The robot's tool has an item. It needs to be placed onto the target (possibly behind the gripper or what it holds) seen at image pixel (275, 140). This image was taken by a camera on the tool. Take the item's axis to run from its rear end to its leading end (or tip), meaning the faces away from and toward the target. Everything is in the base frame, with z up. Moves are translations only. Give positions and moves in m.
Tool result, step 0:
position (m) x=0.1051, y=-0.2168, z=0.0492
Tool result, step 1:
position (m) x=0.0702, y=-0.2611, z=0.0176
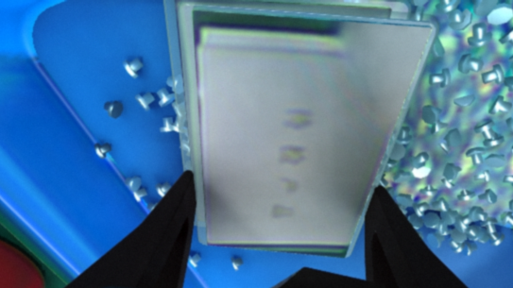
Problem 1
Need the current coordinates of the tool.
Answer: x=0.0702, y=-0.2611, z=0.0176
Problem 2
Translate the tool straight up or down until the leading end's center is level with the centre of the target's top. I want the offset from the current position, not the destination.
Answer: x=0.0000, y=0.0000, z=-0.0085
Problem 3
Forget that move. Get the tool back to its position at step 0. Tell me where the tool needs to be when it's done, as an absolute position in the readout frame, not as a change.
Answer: x=0.1051, y=-0.2168, z=0.0492
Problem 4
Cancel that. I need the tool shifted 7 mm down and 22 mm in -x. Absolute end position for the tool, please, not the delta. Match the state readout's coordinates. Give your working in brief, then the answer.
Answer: Now at x=0.0702, y=-0.2611, z=0.0176
Move by x=-0.0220, y=0.0000, z=-0.0070
x: 0.0702 - 0.0220 = 0.0482
y: -0.2611 + 0.0000 = -0.2611
z: 0.0176 - 0.0070 = 0.0106
Final answer: x=0.0482, y=-0.2611, z=0.0106
